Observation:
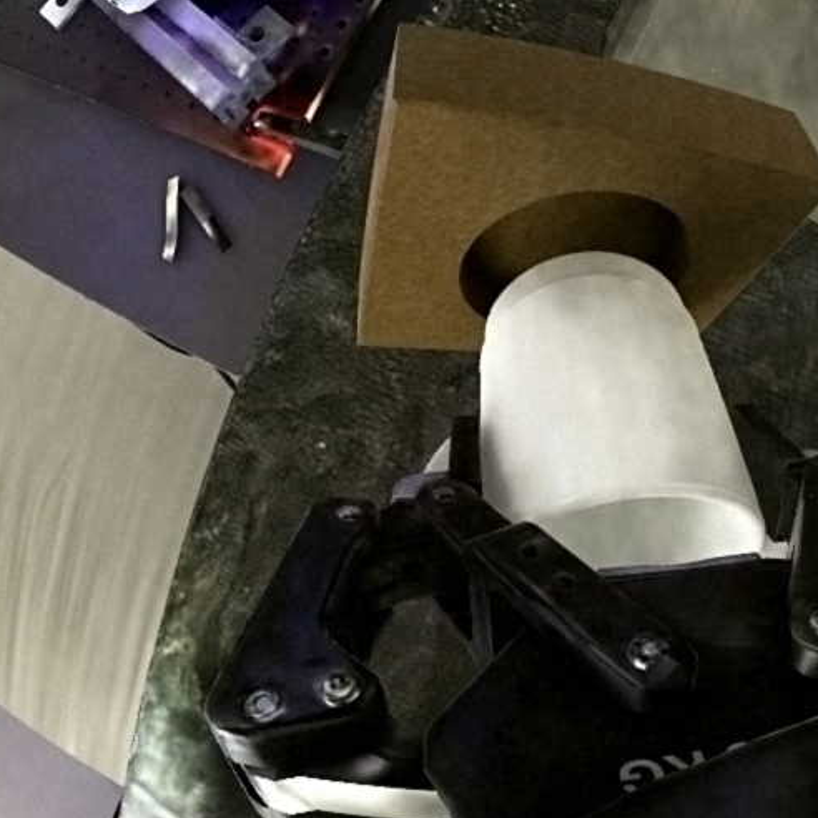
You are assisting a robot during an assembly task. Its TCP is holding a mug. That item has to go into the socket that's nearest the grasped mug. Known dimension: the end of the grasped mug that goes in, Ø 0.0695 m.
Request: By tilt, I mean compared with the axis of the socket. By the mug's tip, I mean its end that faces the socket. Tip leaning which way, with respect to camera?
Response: Away from the camera.
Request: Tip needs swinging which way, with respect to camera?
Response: Toward the camera.
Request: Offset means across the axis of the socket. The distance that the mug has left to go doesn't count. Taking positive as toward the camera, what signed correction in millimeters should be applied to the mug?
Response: +17.3 mm
